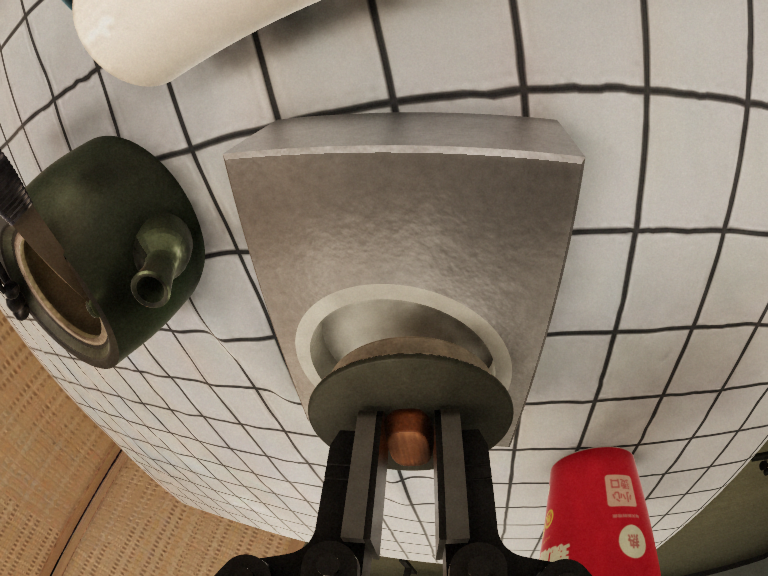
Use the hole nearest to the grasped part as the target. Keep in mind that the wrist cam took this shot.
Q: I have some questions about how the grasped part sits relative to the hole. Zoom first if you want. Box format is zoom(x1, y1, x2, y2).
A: zoom(250, 210, 580, 540)
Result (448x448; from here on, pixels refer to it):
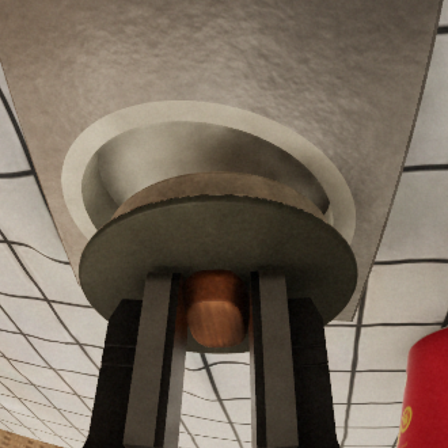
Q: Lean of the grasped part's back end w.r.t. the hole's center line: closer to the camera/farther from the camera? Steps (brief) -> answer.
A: If it were straight, the grasped part would be seen about 54° from end-on
It's seen about 53° from end-on
Its back end leans 54 - 53 = 1° closer to the camera, so its leading end points farther from the camera
So: closer
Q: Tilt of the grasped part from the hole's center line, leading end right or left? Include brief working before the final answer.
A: Leading end at [218, 248]
20 mm back along its center line: [216, 323]
If it were straight, that would be at [202, 323]
The difference has a component of 14.1 px right
At about 4.8 px/mm, that's 14.1 / 4.8 = 2.9 mm
Its back end leans asin(2.9 / 20) = 8° that way, so its leading end points left
So: left
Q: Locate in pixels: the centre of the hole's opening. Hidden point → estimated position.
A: [203, 220]
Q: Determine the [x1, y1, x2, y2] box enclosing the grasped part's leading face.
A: [106, 168, 330, 306]
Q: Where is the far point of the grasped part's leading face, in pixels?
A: [204, 305]
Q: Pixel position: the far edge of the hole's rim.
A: [190, 285]
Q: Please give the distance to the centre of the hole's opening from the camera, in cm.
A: 12.9 cm
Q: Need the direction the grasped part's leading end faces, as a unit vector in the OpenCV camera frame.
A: [0.06, -0.61, 0.79]
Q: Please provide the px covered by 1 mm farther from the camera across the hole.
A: 2.6
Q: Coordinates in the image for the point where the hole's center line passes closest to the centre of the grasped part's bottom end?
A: [197, 245]
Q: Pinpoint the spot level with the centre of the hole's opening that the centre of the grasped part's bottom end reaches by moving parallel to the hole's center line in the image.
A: [223, 223]
